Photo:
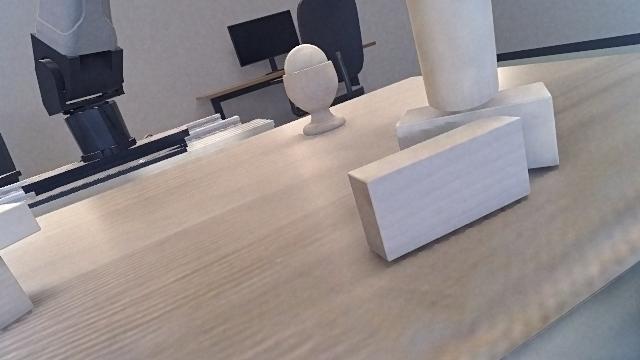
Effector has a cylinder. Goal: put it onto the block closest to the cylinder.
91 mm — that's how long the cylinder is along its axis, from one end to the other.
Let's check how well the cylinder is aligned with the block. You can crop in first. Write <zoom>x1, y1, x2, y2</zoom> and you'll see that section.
<zoom>310, 0, 580, 270</zoom>
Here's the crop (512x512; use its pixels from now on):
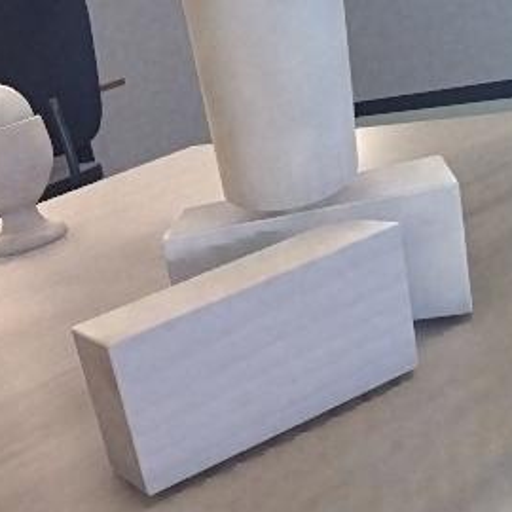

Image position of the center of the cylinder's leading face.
x=288, y=176

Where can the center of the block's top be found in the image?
x=299, y=196

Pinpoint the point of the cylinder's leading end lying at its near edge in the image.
x=293, y=208

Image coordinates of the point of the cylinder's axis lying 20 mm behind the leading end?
x=275, y=96

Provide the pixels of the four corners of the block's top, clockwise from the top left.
x=182, y=208, x=442, y=153, x=459, y=180, x=158, y=239

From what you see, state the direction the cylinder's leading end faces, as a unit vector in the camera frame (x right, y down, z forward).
[0.35, 0.76, 0.55]

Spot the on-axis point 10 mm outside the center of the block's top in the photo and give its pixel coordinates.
x=292, y=154

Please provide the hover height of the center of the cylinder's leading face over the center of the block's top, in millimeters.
5.2

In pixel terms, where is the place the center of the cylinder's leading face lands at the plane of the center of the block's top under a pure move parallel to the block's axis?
x=292, y=198

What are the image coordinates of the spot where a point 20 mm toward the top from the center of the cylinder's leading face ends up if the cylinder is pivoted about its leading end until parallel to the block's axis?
x=273, y=90

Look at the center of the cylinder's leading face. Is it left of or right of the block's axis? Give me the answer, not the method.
left

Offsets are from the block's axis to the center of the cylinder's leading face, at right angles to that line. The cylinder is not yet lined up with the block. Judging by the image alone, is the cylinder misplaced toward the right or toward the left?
Toward the left

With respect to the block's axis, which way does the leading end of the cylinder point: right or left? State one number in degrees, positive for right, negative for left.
-1

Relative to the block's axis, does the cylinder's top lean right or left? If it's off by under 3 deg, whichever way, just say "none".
none

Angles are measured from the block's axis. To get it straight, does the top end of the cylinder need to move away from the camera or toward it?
Away

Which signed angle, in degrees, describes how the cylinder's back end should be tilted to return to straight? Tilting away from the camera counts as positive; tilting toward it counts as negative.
+17°
